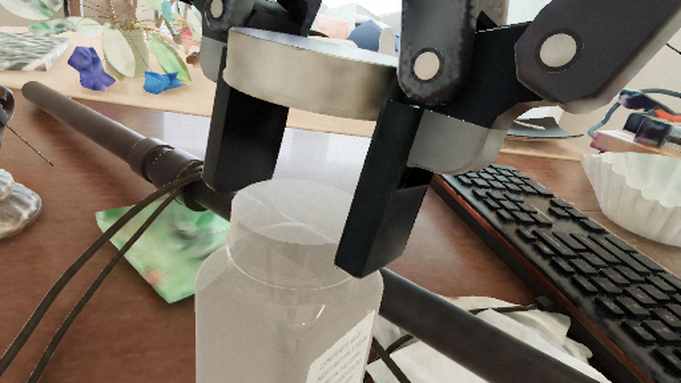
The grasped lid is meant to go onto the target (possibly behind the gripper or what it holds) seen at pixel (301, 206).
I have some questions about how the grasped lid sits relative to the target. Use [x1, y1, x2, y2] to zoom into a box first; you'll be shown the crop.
[150, 0, 450, 300]
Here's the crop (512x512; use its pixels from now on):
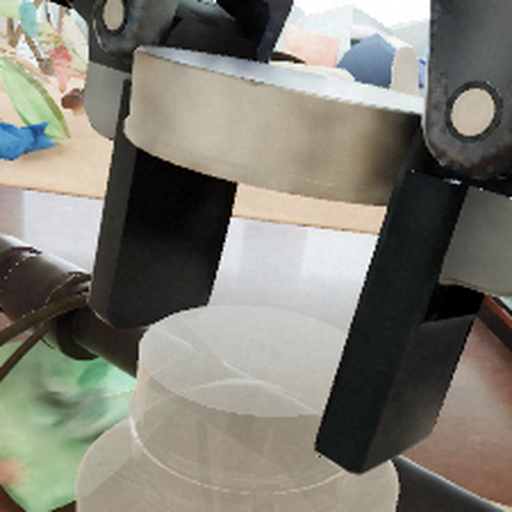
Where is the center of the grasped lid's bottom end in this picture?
(296, 161)
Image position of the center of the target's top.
(258, 352)
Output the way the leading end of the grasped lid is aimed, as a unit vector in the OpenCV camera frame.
[-0.20, 0.90, 0.38]
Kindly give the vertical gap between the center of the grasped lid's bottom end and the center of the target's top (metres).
0.031
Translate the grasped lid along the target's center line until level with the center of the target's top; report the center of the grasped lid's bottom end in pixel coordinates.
(269, 357)
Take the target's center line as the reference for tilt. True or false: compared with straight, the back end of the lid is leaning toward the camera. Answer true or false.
false
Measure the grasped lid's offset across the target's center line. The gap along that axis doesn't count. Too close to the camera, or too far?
Too close.
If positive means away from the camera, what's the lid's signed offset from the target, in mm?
-1 mm
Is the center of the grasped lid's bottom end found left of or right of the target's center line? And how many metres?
0.002 m right
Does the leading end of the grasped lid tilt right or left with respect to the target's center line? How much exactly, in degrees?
2° left
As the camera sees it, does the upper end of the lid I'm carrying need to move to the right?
No
